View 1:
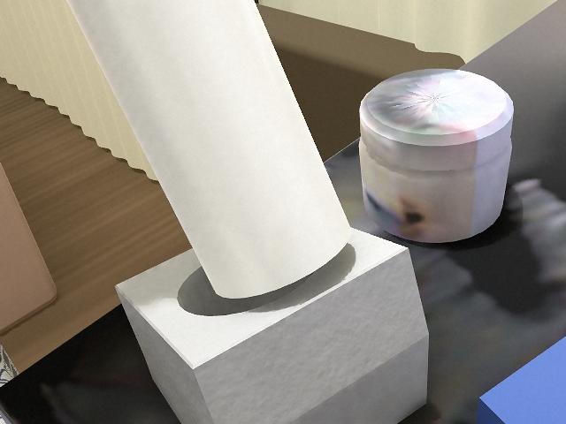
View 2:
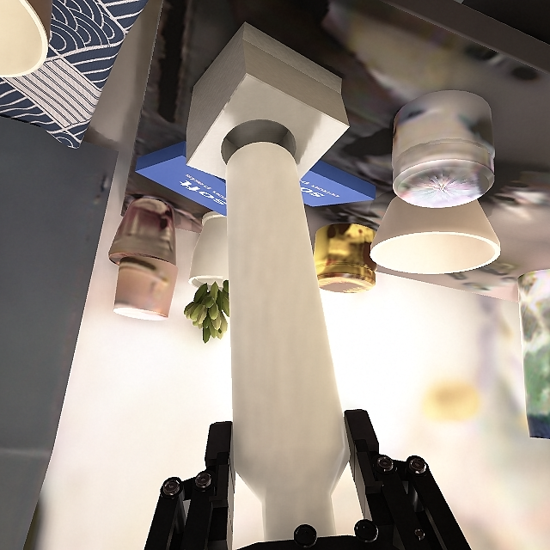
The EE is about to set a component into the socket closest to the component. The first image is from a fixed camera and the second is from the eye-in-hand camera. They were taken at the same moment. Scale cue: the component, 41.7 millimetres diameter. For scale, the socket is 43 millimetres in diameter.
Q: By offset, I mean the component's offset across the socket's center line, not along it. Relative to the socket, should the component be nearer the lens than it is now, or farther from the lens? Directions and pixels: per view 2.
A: Nearer
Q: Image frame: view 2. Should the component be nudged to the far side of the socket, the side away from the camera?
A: No
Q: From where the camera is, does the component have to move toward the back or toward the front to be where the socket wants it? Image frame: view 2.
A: front
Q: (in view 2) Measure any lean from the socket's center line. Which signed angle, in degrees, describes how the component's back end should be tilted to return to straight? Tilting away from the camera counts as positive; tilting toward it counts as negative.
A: +8.0°
